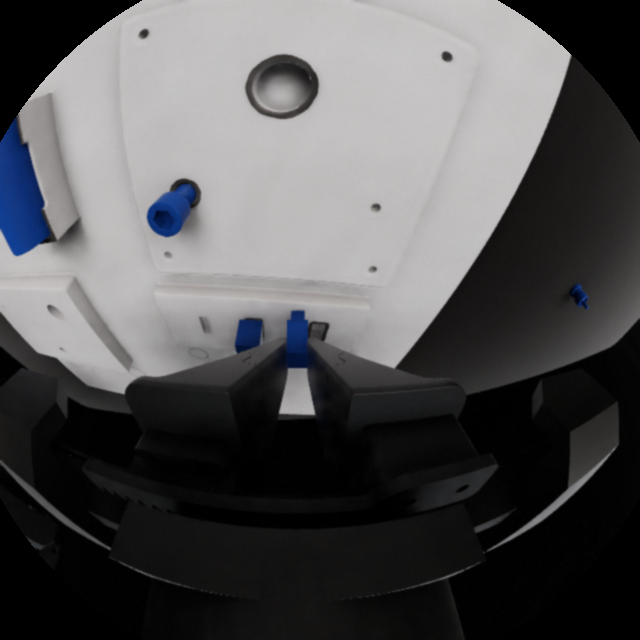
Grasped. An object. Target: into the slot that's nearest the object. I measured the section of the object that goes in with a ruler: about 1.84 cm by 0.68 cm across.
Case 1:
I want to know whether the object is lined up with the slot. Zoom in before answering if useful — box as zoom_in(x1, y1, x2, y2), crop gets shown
zoom_in(210, 250, 360, 400)
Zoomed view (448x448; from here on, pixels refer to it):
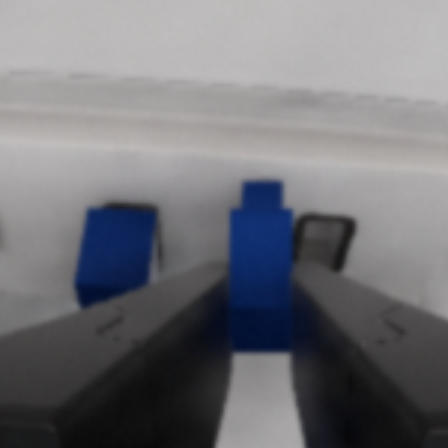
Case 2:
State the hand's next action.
Tilt the object's rear end 16° away from the viewer, pivoting on its leading end. Twist it 6° clockwise, as seen from its rear end. Shift the object 10.2 mm to the right and 12.6 mm away from the viewer. Then push it straight in.
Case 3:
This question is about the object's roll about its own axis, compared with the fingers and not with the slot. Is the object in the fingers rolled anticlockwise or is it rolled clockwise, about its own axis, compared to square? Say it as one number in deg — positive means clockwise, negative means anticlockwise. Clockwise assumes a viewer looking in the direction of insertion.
0
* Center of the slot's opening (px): [319, 251]
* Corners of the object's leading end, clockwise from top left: [242, 180], [282, 180], [282, 263], [245, 263]
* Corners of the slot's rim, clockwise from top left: [306, 220], [347, 222], [330, 280], [293, 278]
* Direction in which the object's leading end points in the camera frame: [-0.05, -0.59, 0.81]
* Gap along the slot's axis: 2.6 mm
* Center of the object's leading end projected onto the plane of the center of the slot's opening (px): [263, 212]
